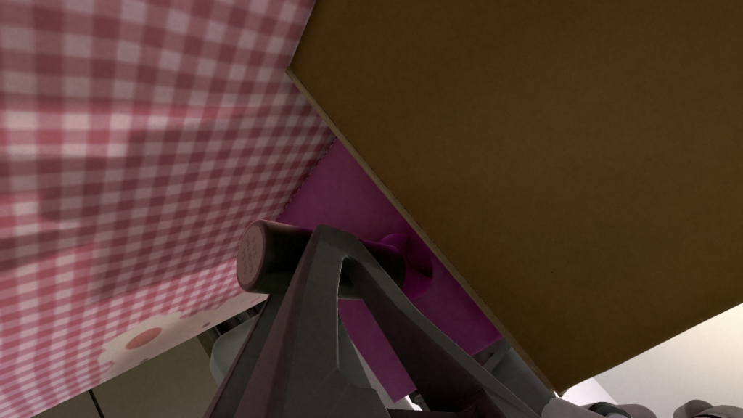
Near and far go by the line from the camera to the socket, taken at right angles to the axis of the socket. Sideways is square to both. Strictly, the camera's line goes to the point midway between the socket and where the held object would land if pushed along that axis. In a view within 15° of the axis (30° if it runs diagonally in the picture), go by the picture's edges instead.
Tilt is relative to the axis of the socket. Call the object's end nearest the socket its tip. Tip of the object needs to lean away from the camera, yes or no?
Yes
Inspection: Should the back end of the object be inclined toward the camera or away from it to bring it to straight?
The back end should be inclined 4.9° toward the camera.
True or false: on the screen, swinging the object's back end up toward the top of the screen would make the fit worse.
True
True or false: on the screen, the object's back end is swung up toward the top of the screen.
True
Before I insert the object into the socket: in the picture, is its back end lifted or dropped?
Lifted
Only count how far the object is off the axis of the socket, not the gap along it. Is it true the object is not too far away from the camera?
No
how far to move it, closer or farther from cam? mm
closer, 4.1 mm
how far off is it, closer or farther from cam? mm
farther, 4.1 mm
